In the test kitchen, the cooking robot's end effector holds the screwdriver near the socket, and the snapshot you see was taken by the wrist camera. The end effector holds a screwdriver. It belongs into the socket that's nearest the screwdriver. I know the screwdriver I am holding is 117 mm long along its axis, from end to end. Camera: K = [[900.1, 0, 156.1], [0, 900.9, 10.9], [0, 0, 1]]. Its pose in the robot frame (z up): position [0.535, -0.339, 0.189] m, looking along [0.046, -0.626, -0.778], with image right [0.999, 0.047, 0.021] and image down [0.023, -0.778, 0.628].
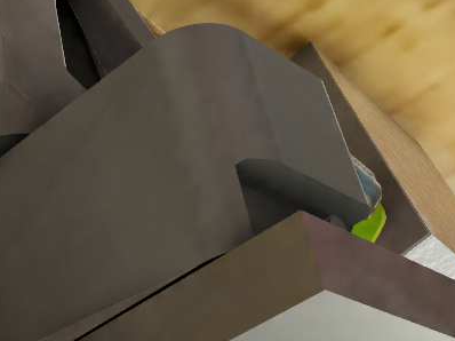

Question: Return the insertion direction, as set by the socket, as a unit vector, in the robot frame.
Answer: [0.71, -0.71, 0.00]
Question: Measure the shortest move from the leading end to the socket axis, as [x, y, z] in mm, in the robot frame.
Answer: [-4.5, -4.4, 2.5]
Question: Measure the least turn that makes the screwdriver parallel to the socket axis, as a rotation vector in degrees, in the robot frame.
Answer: [2, 2, -3]
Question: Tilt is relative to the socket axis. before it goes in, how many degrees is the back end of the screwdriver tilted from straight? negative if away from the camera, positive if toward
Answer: -4°
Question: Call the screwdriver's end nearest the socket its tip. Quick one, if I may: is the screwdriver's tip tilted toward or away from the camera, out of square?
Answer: Toward
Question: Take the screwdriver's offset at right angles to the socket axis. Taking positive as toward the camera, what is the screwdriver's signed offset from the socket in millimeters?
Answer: +1 mm
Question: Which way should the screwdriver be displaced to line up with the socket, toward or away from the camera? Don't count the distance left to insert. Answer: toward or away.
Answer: away
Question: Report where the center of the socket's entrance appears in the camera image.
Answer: [344, 226]
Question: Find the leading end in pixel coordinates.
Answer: [364, 204]
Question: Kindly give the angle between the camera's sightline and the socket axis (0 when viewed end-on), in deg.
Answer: 44 degrees
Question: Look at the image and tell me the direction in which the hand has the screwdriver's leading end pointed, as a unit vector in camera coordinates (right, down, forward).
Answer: [0.71, 0.58, 0.41]
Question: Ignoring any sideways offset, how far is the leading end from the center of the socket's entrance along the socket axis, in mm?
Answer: 1 mm
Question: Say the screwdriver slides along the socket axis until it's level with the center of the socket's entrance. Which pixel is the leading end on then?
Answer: [365, 205]
